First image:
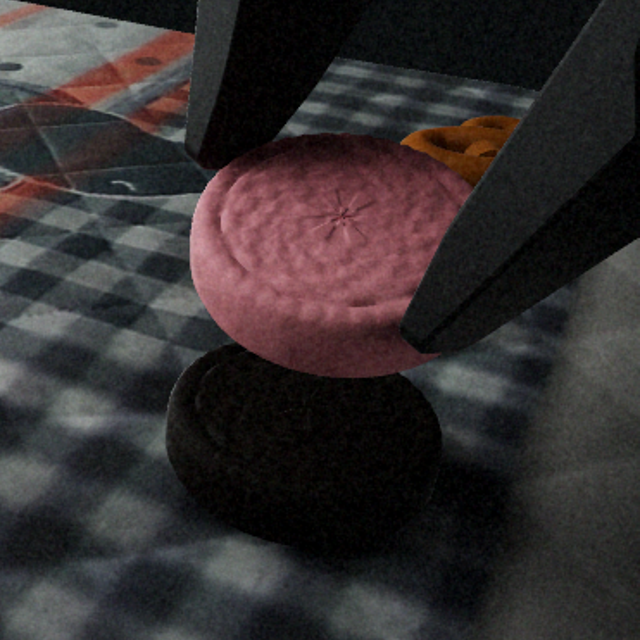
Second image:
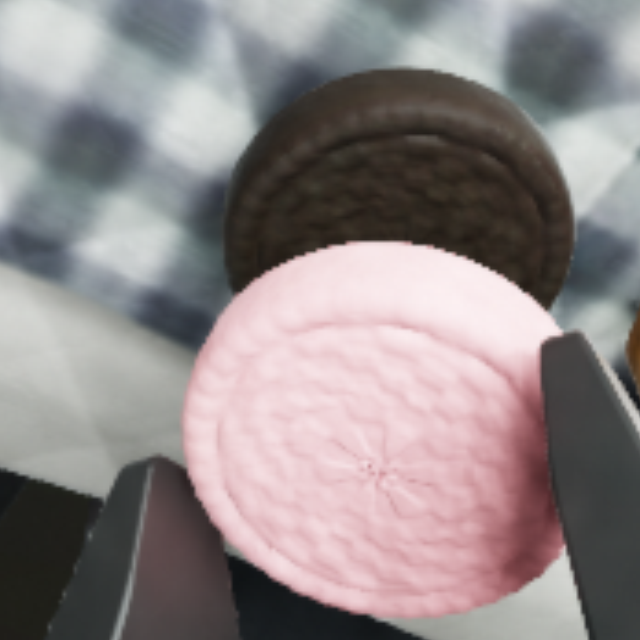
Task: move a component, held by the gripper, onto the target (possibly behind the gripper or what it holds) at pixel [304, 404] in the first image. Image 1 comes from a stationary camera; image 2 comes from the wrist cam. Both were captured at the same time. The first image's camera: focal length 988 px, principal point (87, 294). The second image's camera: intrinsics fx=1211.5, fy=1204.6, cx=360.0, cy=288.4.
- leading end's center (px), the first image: (334, 271)
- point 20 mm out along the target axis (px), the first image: (323, 292)
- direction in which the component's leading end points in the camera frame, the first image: [0.07, 0.70, 0.71]
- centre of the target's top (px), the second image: (402, 263)
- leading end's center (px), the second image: (395, 410)
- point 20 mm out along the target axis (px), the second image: (420, 375)
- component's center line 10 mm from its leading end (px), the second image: (378, 472)
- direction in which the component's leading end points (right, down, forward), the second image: [0.18, -0.49, 0.85]
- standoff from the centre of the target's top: 25.3 mm
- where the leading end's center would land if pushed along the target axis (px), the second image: (376, 263)
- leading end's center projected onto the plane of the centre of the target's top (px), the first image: (309, 416)
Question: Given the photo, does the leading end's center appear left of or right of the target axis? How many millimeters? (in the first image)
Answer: 1.0 mm right
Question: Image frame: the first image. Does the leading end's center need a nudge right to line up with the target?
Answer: no
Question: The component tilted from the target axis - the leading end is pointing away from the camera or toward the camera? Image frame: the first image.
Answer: away
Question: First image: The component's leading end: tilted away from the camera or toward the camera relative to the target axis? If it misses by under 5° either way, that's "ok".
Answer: away
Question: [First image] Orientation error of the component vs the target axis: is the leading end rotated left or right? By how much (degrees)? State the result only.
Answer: 1° right
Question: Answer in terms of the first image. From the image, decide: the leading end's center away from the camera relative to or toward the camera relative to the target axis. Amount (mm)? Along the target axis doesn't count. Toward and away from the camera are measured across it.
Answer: 2.9 mm toward
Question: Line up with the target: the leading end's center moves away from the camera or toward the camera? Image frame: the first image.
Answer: away
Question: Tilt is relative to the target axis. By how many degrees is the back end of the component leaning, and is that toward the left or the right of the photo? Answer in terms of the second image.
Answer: 13°, toward the left.
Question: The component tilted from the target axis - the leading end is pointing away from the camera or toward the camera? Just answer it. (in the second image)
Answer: away
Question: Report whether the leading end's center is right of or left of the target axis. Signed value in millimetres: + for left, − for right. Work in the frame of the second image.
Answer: 3.0
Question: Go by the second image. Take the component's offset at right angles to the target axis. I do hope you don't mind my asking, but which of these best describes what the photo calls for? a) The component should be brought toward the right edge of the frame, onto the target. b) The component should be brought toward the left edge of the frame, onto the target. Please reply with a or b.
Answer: a
